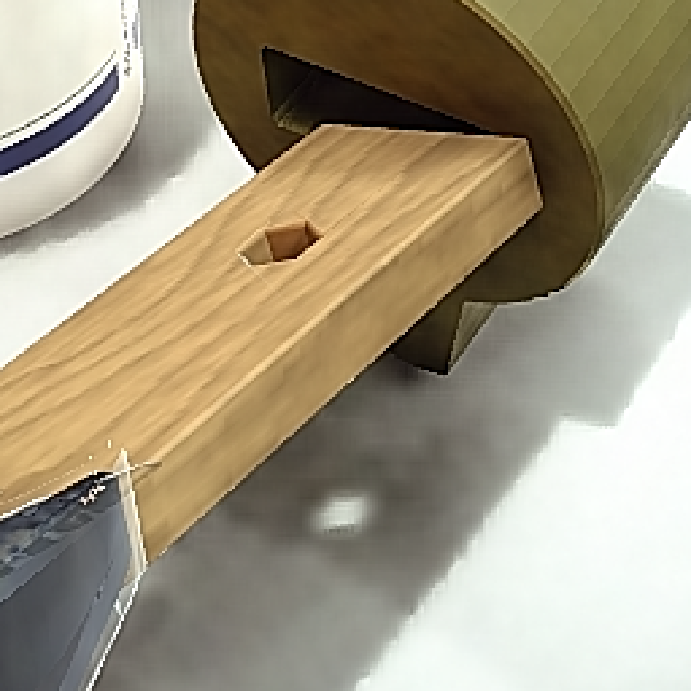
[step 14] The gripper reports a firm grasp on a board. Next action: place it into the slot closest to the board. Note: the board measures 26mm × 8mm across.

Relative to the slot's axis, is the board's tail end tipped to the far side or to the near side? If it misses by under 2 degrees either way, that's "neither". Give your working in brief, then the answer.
If it were straight, the board would be seen about 55° from end-on
It's seen about 46° from end-on
Its tail end leans 55 - 46 = 9° to the near side, so its leading end points to the far side
So: near side
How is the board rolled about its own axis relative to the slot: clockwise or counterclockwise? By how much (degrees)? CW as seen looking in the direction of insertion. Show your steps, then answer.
Across its leading end, its midline runs from [421, 127] to [439, 197]
Matched to the slot, that would run from [433, 130] to [428, 194]
So it's rolled about 20° counterclockwise
So: 20 degrees counterclockwise
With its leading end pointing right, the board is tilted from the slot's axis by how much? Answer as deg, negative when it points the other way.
9
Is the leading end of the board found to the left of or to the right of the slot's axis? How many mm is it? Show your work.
Leading end at [430, 162], slot at [385, 130]
Gap along the axis ≈ 1.5 mm
Pushed straight in, it lands at [437, 153]
Its miss has a component of 55.4 px right
Scale that way ≈ 9.76 px/mm
Offset = 55.4 / 9.76 = 5.7 mm
So: 5.7 mm right
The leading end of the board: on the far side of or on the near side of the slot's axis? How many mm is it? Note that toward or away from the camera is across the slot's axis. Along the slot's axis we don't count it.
2.7 mm to the near side
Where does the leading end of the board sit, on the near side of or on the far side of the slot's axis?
near side
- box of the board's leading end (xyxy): [322, 121, 547, 208]
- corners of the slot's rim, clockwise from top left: [260, 44], [511, 139], [514, 219], [272, 122]
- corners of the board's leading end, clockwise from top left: [322, 121], [530, 135], [547, 208], [340, 187]
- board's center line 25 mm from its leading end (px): [282, 285]
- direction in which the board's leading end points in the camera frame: [0.63, -0.45, 0.63]
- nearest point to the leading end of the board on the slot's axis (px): [377, 139]
